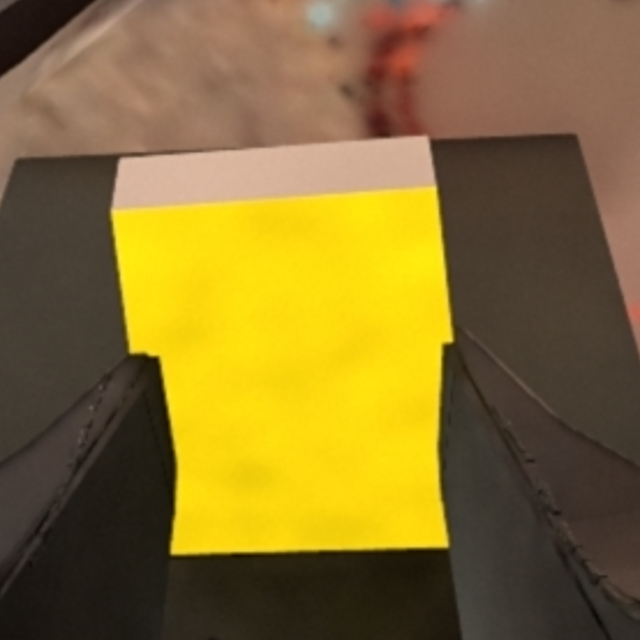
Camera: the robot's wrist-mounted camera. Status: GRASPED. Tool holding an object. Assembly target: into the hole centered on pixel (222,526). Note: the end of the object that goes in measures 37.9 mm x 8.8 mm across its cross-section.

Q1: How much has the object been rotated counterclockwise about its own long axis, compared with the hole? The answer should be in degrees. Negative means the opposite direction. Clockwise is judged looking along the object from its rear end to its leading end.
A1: 2.0
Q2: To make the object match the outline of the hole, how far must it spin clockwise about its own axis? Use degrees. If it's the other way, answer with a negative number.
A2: 2.0
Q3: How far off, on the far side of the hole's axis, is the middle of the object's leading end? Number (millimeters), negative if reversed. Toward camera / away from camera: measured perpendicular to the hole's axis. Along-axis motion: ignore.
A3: -3
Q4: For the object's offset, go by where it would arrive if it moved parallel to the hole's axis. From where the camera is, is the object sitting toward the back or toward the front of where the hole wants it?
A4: front
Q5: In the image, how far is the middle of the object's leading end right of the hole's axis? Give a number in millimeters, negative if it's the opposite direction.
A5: 11
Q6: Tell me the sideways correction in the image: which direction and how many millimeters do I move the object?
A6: Left, 11 mm
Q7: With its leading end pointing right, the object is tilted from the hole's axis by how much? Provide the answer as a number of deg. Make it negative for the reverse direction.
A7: -3.2
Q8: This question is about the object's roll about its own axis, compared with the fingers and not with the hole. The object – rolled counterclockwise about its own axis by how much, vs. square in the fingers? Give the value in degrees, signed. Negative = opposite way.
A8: 1.1
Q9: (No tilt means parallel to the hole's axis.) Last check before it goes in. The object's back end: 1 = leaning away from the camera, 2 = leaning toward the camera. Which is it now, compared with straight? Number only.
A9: 2
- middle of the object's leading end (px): (315, 521)
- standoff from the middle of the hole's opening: 2 mm
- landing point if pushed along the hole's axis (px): (316, 533)
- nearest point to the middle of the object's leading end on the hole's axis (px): (220, 513)
